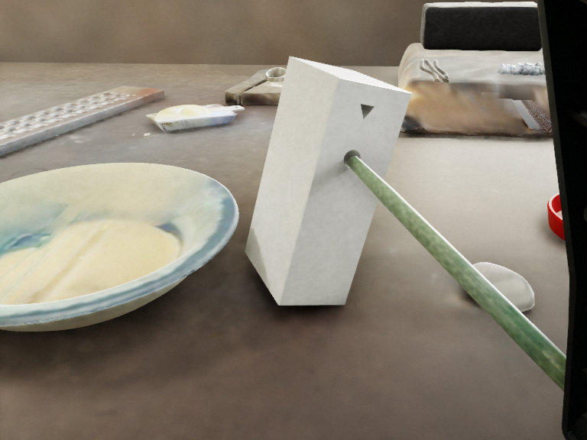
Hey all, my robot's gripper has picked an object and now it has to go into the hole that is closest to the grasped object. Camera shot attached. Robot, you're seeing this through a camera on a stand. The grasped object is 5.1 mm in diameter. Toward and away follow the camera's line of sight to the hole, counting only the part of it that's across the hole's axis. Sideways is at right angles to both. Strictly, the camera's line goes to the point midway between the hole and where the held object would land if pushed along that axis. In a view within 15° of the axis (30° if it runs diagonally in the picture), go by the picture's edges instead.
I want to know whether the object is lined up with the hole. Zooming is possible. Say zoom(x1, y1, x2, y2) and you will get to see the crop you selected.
zoom(300, 120, 400, 220)
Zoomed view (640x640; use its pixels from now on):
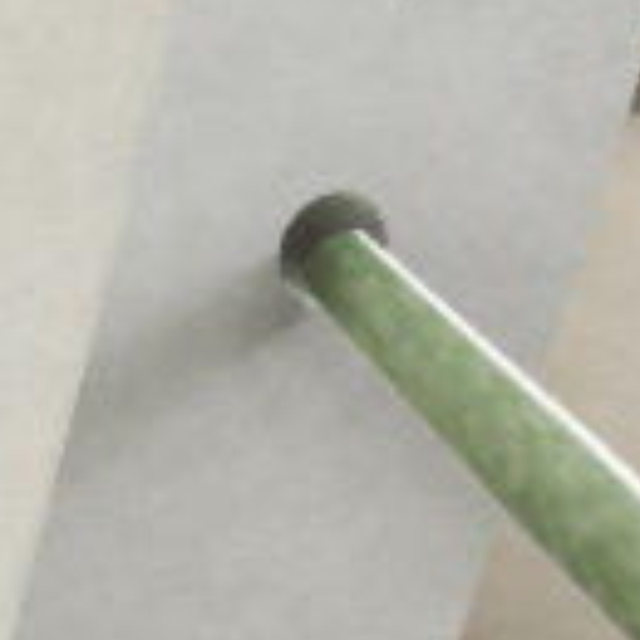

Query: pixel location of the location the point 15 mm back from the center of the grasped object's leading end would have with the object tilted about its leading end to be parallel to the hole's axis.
[487, 365]

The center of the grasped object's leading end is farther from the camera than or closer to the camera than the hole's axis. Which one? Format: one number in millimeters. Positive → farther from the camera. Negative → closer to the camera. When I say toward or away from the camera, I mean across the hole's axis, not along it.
0

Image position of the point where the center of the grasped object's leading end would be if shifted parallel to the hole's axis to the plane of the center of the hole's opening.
[327, 255]

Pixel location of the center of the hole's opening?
[332, 249]

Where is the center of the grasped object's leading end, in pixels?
[330, 257]

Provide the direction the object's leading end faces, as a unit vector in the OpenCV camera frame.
[-0.39, -0.55, 0.74]

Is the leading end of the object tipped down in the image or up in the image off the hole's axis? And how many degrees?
7° up

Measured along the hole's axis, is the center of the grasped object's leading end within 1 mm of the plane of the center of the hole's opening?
Yes

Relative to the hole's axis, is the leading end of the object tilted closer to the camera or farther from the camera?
Closer

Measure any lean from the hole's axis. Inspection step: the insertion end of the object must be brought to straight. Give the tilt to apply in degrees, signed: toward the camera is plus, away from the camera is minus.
-7°
